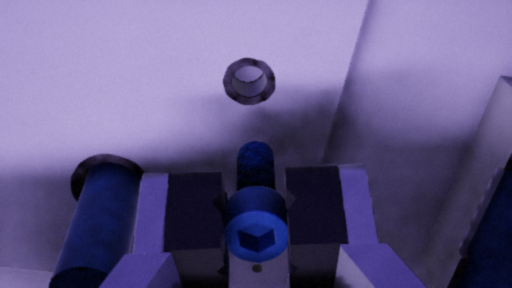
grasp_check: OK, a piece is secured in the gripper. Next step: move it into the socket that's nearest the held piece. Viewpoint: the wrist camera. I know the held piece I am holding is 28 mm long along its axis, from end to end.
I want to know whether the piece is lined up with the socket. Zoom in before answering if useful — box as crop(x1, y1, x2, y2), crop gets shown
crop(130, 20, 360, 250)
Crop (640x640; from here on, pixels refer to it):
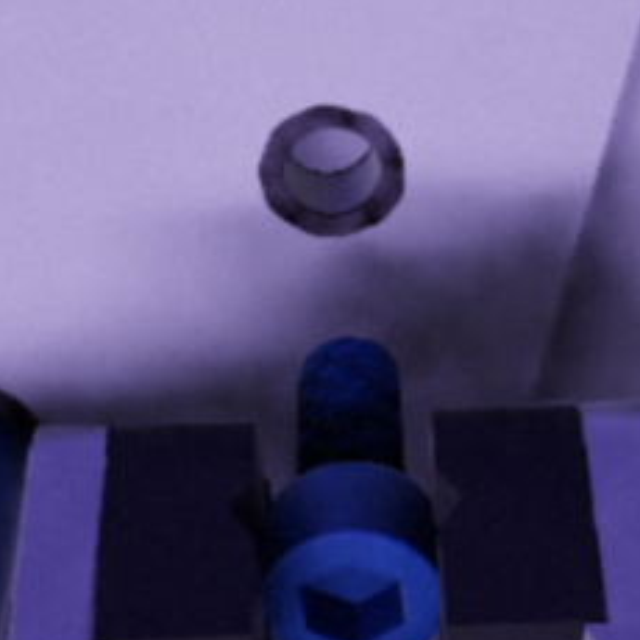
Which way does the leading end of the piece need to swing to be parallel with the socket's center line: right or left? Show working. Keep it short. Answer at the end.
Leading end at (349, 375)
20 mm back along its center line: (351, 530)
If it were straight, that would be at (362, 527)
The difference has a component of 11.2 px left
At about 14.33 px/mm, that's 11.2 / 14.33 = 0.8 mm
Its tail end leans asin(0.8 / 20) = 2° that way, so its leading end points right
Answer: Left
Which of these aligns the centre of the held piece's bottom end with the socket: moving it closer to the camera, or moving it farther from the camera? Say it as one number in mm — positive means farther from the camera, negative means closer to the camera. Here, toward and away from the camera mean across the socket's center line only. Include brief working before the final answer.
Leading end at (349, 375), socket at (332, 173)
Gap along the axis ≈ 23.7 mm
Pushed straight in, it lands at (337, 239)
Its miss has a component of 66.2 px farther from the camera
Scale that way ≈ 9.85 px/mm
Offset = 66.2 / 9.85 = 6.7 mm
Answer: -6.7
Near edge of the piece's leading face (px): (345, 332)
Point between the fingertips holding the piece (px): (347, 445)
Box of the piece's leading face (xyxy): [299, 333, 398, 416]
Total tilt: 2 deg
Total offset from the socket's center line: 6.7 mm
